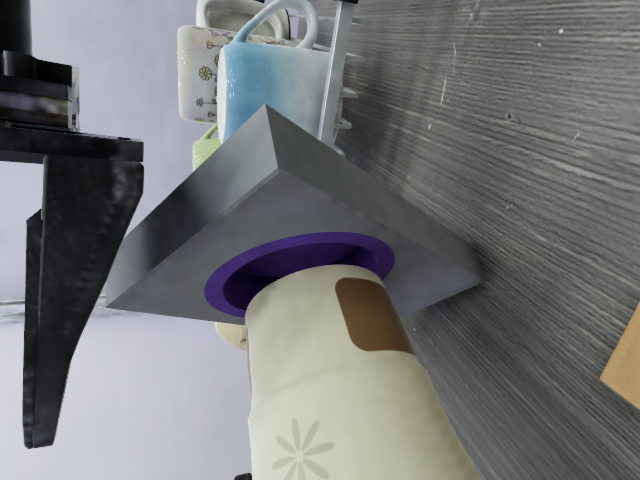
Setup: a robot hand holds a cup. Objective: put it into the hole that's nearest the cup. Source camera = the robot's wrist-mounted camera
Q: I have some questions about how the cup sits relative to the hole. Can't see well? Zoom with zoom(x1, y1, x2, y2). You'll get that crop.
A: zoom(160, 130, 510, 480)
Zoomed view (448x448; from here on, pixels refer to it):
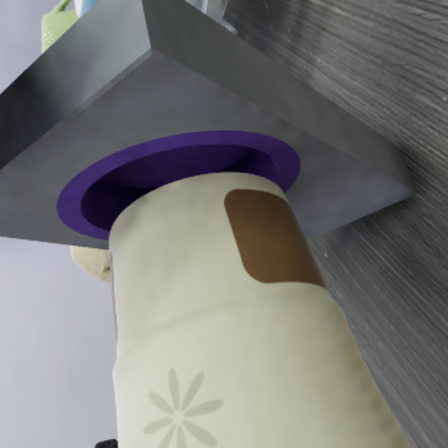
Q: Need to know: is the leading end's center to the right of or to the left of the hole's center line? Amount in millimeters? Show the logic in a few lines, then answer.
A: Leading end at (199, 219), hole at (182, 196)
Gap along the axis ≈ 7.6 mm
Pushed straight in, it lands at (195, 200)
Its miss has a component of 11.6 px right
Scale that way ≈ 2.76 px/mm
Offset = 11.6 / 2.76 = 4.2 mm
So: right, 4.2 mm
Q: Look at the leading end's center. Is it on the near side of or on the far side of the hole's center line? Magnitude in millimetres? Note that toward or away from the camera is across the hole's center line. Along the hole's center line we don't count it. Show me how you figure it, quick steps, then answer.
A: Leading end at (199, 219), hole at (182, 196)
Gap along the axis ≈ 7.6 mm
Pushed straight in, it lands at (195, 200)
Its miss has a component of 7.3 px to the far side
Scale that way ≈ 1.09 px/mm
Offset = 7.3 / 1.09 = 6.7 mm
So: far side, 6.7 mm
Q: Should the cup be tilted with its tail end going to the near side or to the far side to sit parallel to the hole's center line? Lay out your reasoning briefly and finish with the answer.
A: If it were straight, the cup would be seen about 70° from end-on
It's seen about 62° from end-on
Its tail end leans 70 - 62 = 8° to the near side, so its leading end points to the far side
So: far side
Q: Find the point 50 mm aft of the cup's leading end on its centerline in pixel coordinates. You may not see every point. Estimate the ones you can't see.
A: (234, 364)
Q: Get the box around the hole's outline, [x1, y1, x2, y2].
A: [80, 144, 279, 234]
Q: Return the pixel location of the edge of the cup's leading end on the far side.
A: (206, 255)
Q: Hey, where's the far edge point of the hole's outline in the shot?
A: (190, 229)
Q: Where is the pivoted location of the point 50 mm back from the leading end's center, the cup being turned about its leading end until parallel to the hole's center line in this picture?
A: (231, 368)
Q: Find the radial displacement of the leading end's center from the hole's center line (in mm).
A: 8.0 mm
